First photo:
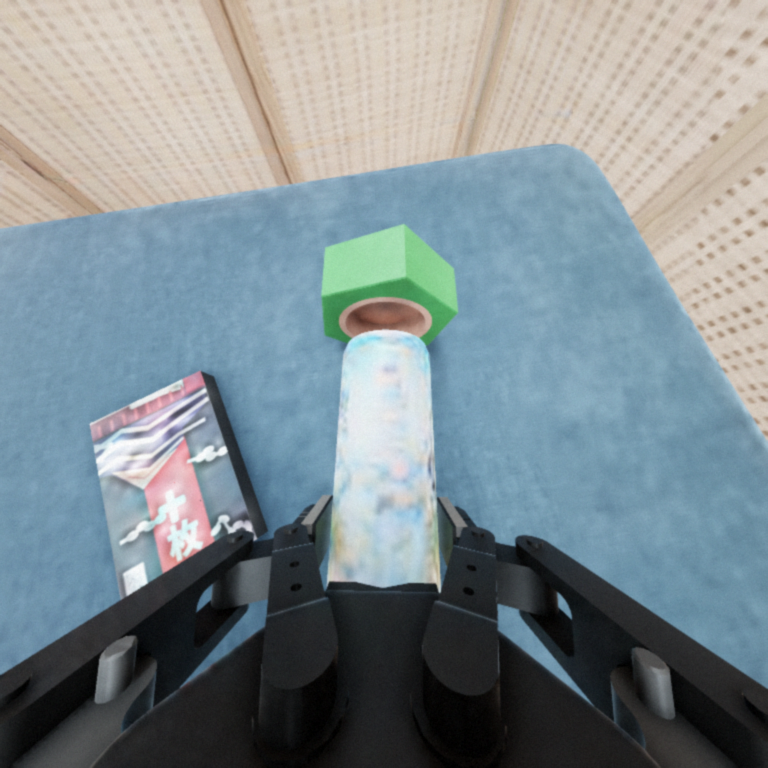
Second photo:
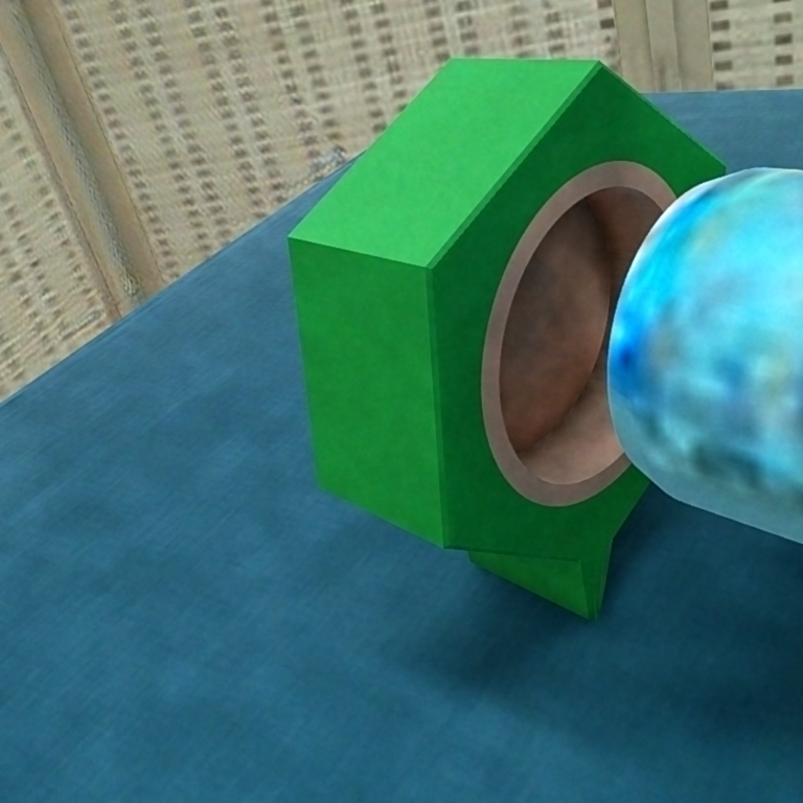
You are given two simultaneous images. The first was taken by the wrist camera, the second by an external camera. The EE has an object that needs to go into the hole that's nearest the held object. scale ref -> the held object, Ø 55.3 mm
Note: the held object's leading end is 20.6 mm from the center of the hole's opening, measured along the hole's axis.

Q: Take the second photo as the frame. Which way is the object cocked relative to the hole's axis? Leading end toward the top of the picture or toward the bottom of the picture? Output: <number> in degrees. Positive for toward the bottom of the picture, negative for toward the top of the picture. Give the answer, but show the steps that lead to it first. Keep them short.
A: Leading end at (698, 333)
10 mm back along its center line: (752, 344)
If it were straight, that would be at (753, 345)
The difference has a component of 1.0 px toward the top of the picture
At about 6.26 px/mm, that's 1.0 / 6.26 = 0.2 mm
Its tail end leans asin(0.2 / 10) = 1° that way, so its leading end points toward the bottom of the picture
Answer: 1
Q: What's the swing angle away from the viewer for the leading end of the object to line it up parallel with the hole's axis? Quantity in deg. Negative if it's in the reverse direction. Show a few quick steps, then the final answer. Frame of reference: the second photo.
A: Leading end at (698, 333)
10 mm back along its center line: (752, 344)
If it were straight, that would be at (753, 345)
The difference has a component of 0.9 px toward the viewer
At about 2.8 px/mm, that's 0.9 / 2.8 = 0.3 mm
Its tail end leans asin(0.3 / 10) = 2° that way, so its leading end points away from the viewer
Answer: -2
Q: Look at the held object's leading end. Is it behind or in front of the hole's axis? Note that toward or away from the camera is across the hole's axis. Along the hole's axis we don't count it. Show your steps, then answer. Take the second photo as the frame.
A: The second photo: leading end at (698, 333), hole at (599, 340)
The first photo: leading end at (386, 349), hole at (385, 325)
Let g be the gap along the axis, d the offset away from the second photo's camera, and s the offset downward in the second photo
s ≈ -5.1 mm
In the second photo it looks 15.5 mm out along the axis: 0.83 g + 0.55 d + 0.01 s = 15.5
In the first photo it looks 0.6 mm across the axis (right is positive): 0.8 d - 0.59 s = 0.6
Solving: g = 20.7 mm, d = -3.0 mm
Answer: in front
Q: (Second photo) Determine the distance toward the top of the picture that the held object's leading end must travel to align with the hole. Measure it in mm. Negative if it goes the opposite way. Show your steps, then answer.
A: Leading end at (698, 333), hole at (599, 340)
Gap along the axis ≈ 20.6 mm
Pushed straight in, it lands at (597, 310)
Its miss has a component of 28.1 px toward the top of the picture
Scale that way ≈ 5.47 px/mm
Offset = 28.1 / 5.47 = 5.1 mm
Answer: -5.1
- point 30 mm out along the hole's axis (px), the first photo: (385, 365)
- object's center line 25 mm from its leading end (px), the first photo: (385, 385)
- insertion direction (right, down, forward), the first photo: [0.00, -0.96, 0.27]
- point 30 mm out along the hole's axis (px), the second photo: (749, 377)
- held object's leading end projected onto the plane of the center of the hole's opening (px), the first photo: (386, 321)
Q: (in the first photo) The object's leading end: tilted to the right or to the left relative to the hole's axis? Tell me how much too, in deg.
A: 1 degree right
